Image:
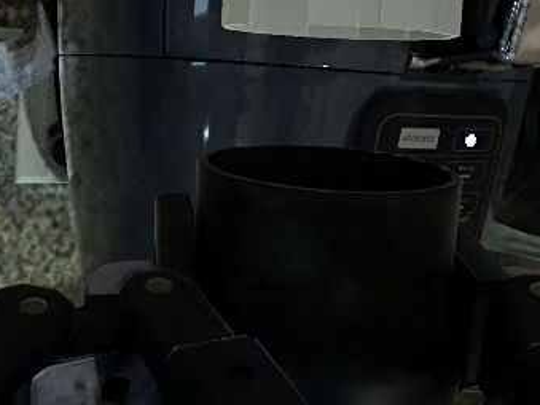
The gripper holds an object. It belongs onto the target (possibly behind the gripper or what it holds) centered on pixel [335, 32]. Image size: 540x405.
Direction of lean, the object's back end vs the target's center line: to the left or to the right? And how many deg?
0°
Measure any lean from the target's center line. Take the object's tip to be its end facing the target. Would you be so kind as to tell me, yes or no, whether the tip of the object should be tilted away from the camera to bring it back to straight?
Yes
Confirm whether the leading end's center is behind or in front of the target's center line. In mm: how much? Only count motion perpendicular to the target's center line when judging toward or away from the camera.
Can't tell exactly from this view: somewhere between 4.0 mm in front and 16.0 mm behind. I'd look again from closer, or from another side.
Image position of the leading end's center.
(326, 164)
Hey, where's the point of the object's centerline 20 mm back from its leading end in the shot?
(320, 271)
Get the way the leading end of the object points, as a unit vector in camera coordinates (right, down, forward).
[0.03, -0.99, -0.11]
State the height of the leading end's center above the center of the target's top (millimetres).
23.8
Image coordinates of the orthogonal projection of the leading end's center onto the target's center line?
(327, 164)
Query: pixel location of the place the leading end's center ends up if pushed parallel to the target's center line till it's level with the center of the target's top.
(334, 32)
